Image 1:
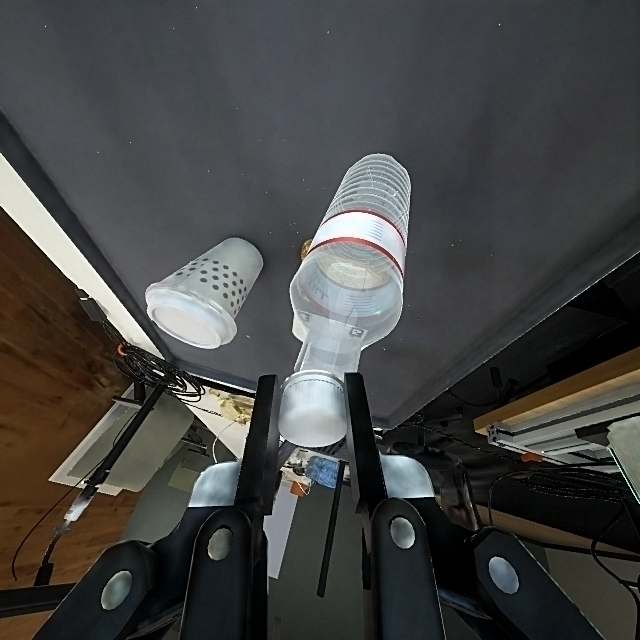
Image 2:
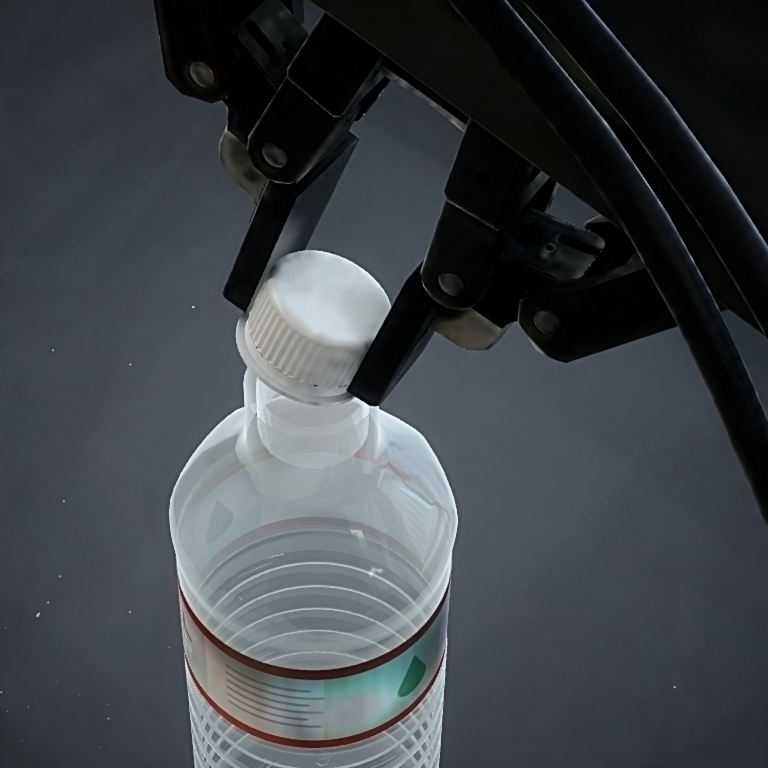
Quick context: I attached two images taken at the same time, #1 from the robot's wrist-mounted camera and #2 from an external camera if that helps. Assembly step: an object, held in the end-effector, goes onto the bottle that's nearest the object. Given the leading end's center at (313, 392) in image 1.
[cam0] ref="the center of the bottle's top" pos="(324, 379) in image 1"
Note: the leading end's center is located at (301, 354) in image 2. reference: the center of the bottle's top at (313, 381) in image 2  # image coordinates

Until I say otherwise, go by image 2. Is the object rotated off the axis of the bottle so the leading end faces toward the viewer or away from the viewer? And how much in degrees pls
6.2° toward
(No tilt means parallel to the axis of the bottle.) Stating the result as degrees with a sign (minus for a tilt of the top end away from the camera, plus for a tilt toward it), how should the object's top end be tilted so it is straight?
+6.2°
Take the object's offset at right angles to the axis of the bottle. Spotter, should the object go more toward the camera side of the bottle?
Yes
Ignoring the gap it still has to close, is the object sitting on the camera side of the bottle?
No
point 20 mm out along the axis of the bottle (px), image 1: (311, 427)
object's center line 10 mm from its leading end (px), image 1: (313, 413)
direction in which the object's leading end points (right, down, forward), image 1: [-0.01, -0.57, 0.82]
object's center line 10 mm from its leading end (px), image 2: (320, 318)
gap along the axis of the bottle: 6 mm
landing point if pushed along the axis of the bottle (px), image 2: (301, 375)
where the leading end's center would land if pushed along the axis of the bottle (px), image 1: (317, 378)
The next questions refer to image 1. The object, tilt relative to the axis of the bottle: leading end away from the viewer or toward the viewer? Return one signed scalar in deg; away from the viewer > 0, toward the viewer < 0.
18.5
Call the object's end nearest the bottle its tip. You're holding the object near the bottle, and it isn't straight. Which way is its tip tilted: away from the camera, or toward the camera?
away
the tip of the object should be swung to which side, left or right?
right
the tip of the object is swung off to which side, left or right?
left
